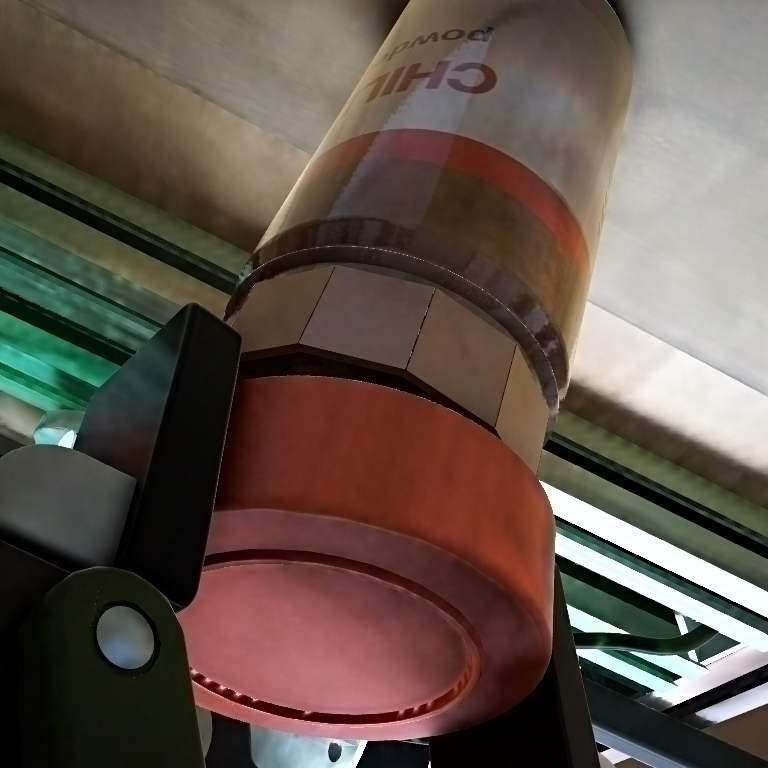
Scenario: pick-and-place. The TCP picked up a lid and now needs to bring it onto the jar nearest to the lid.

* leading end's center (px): (336, 526)
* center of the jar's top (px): (349, 473)
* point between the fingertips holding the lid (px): (346, 467)
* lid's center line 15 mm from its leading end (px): (316, 629)
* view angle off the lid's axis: 55.7 deg
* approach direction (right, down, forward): [0.28, -0.73, 0.62]
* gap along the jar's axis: 8 mm
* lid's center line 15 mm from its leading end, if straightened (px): (297, 629)

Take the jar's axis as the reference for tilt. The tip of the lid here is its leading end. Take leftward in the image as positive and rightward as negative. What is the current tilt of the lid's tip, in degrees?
8.4°

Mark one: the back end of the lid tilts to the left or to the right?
right

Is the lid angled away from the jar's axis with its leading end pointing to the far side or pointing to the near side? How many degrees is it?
far side, 6.2 deg

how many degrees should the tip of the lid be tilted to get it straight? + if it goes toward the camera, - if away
+6.2°
